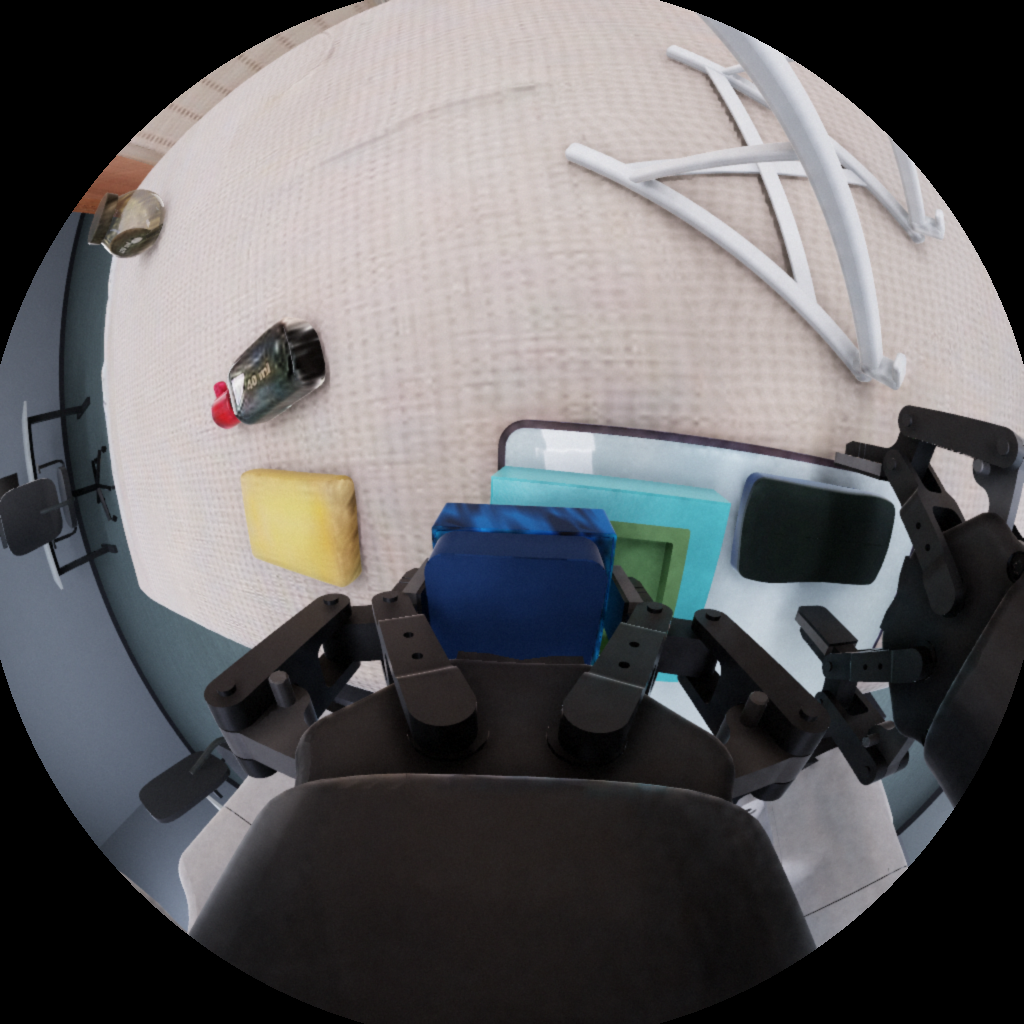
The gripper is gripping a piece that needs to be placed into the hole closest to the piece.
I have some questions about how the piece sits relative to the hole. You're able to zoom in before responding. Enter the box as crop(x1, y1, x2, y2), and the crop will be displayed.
crop(290, 210, 810, 730)
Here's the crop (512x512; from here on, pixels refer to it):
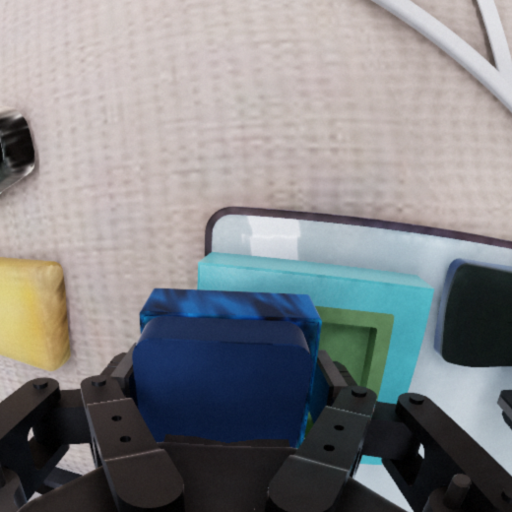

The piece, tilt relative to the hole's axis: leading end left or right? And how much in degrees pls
left, 10°

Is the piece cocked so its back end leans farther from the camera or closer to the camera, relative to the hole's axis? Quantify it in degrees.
farther, 4°

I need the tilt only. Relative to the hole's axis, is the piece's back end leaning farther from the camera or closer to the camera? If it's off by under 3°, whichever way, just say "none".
farther

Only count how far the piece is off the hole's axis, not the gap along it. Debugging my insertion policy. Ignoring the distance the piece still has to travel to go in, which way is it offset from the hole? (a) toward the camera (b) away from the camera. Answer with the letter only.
a

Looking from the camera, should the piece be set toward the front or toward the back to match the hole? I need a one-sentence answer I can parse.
It should be set toward the back.

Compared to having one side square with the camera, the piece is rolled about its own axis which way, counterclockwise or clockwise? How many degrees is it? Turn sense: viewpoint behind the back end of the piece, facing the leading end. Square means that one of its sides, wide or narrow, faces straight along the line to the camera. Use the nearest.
clockwise, 2°
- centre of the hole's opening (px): [299, 384]
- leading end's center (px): [230, 358]
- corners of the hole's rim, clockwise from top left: [234, 311], [382, 328], [352, 442], [225, 427]
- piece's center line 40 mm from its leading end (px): [229, 418]
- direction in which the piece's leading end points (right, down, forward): [0.04, -0.38, 0.93]
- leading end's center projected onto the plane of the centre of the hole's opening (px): [237, 342]
